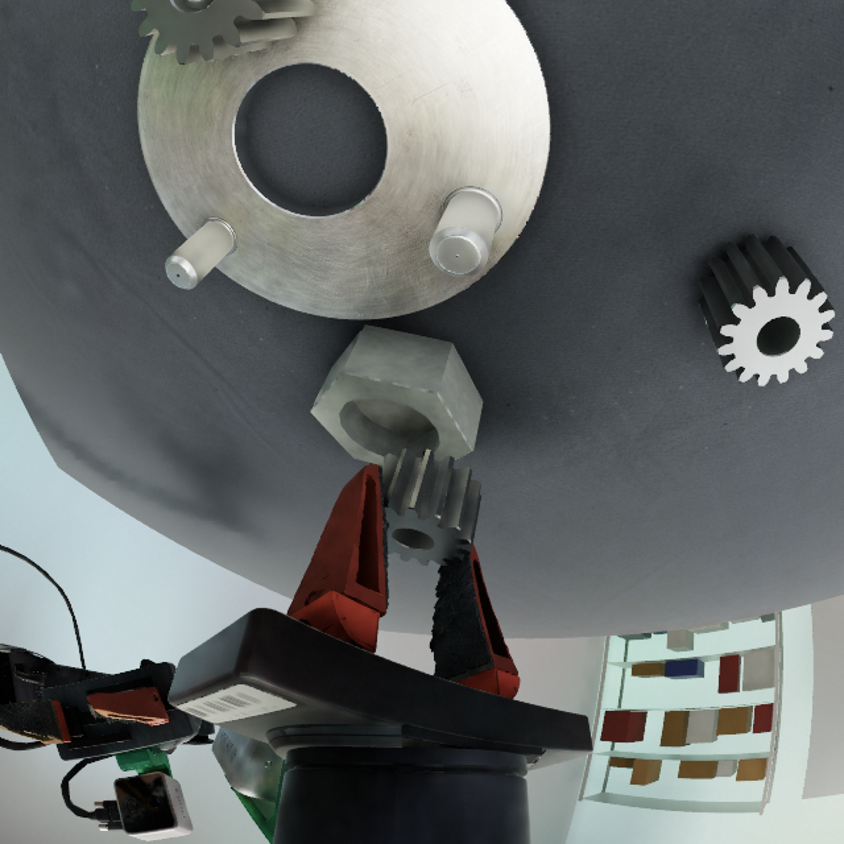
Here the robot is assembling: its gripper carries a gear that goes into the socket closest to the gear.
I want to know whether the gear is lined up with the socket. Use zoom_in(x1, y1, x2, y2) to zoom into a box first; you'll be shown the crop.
zoom_in(260, 330, 550, 620)
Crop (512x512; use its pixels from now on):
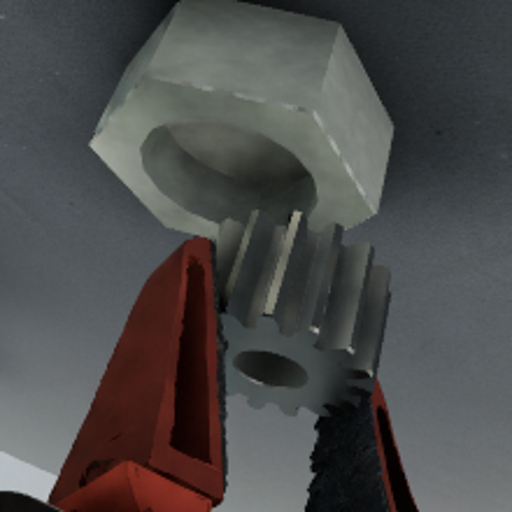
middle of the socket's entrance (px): (227, 179)
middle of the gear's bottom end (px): (297, 271)
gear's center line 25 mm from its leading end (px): (270, 369)
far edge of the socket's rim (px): (218, 224)
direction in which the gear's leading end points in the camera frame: [0.23, -0.70, 0.67]
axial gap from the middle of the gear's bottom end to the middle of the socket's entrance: 18.3 mm
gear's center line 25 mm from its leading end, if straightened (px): (269, 375)
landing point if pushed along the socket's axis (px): (315, 204)
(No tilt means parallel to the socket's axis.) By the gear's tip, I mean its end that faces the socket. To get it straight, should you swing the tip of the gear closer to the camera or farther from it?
closer
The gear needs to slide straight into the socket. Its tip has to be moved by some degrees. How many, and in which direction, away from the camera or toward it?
7 degrees, toward the camera.
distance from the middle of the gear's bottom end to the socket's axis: 21.5 mm
